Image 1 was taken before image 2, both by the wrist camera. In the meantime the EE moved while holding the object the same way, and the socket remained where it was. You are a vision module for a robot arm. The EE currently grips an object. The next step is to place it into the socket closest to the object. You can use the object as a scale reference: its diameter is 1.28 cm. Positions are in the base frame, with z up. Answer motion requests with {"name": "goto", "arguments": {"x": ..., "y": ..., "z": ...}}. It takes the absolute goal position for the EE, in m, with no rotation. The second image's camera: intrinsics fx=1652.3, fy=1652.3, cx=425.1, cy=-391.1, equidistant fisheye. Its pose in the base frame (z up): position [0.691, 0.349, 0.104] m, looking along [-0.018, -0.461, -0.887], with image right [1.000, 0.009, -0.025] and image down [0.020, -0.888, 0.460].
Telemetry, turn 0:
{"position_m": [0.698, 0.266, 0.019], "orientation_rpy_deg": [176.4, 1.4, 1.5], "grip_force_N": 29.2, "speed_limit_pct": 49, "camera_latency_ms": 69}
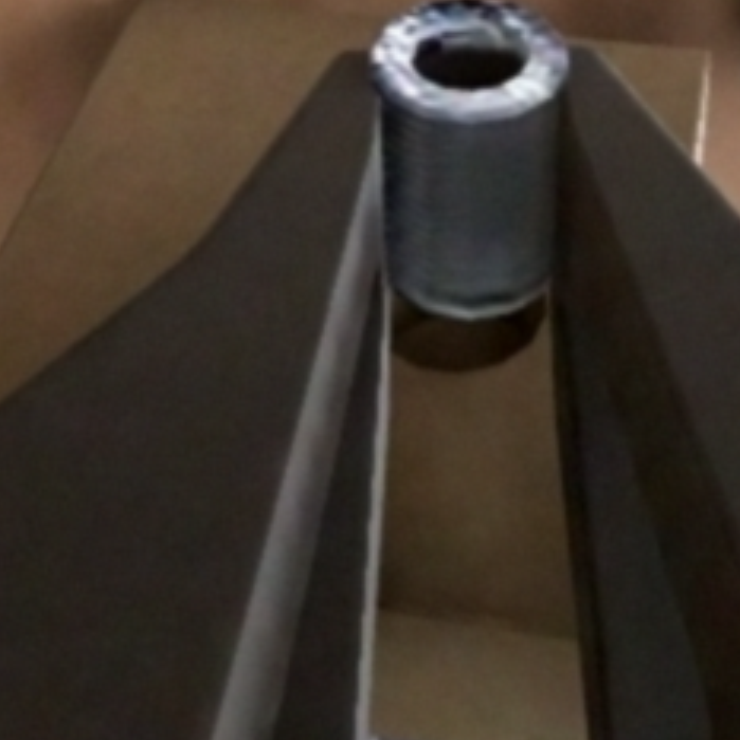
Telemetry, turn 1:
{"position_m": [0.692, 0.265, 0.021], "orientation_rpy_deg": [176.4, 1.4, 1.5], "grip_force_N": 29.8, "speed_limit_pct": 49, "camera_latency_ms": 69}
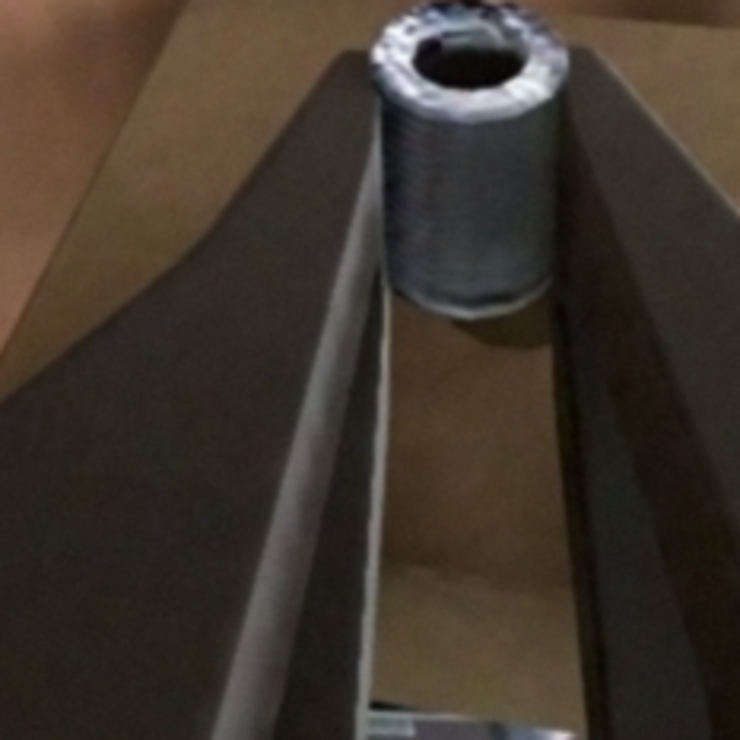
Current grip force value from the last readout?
29.8 N
